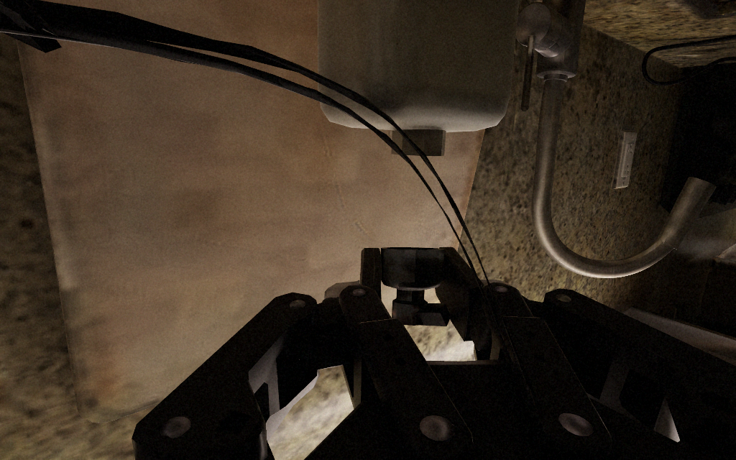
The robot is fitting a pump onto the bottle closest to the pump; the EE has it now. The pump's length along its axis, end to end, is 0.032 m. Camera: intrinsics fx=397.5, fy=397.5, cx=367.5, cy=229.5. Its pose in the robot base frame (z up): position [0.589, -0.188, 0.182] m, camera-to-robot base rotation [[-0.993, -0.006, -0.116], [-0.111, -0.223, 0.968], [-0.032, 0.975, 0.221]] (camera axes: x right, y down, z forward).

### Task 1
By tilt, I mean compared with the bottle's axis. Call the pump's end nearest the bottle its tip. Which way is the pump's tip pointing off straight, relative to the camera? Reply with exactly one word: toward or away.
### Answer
away
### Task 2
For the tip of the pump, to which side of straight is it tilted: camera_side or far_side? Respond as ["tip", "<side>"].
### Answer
["tip", "far_side"]
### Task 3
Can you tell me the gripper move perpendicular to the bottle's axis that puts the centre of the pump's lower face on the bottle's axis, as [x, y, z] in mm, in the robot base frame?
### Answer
[1.1, -4.6, 0.0]
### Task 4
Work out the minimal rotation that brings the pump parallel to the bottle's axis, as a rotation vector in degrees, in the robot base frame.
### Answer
[-11, -2, 0]
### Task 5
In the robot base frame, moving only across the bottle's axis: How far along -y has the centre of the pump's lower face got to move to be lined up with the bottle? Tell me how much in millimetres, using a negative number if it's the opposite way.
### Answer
5
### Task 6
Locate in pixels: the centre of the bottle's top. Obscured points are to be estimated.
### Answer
x=417, y=154
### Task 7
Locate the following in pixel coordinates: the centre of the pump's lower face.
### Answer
x=412, y=247
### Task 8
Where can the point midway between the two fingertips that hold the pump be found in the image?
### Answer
x=407, y=266
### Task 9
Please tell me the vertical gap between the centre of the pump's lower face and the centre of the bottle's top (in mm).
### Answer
37
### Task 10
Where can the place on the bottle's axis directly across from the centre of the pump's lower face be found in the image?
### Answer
x=412, y=250
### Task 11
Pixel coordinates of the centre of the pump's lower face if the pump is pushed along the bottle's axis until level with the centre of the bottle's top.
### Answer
x=417, y=154
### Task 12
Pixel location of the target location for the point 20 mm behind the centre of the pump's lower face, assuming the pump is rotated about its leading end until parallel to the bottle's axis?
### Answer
x=409, y=293
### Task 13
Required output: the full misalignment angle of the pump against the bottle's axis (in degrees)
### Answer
11
